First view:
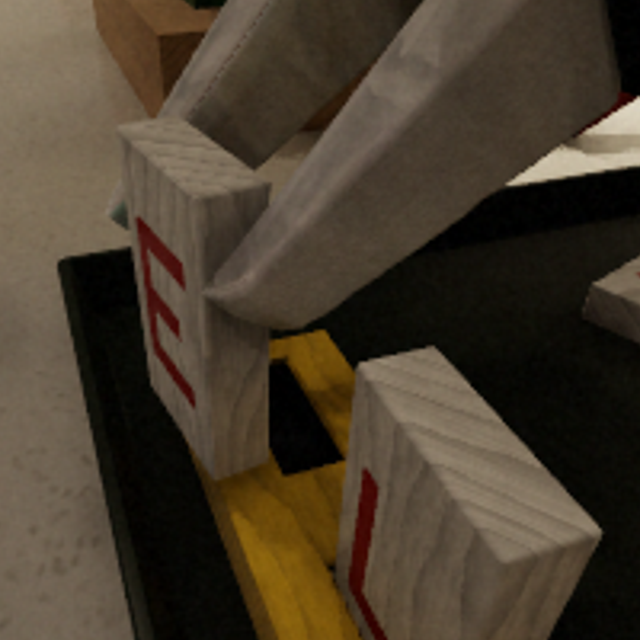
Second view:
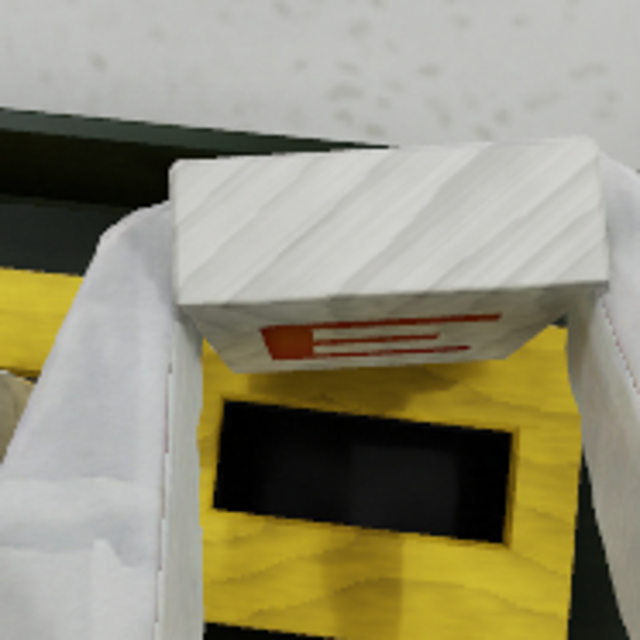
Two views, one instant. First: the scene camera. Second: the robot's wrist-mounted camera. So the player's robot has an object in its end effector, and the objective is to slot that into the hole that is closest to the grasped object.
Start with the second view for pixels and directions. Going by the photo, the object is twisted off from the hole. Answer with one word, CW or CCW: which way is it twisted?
CCW

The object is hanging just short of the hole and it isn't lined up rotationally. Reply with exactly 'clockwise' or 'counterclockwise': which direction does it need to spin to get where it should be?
clockwise

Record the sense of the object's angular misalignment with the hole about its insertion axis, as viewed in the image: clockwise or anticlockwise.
anticlockwise

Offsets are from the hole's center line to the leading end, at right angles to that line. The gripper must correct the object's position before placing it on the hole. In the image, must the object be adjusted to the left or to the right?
To the left

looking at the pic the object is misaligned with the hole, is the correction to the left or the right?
to the left

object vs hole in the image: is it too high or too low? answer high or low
high

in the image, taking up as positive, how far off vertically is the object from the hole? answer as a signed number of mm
+18 mm

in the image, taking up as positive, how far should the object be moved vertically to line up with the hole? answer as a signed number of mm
-18 mm
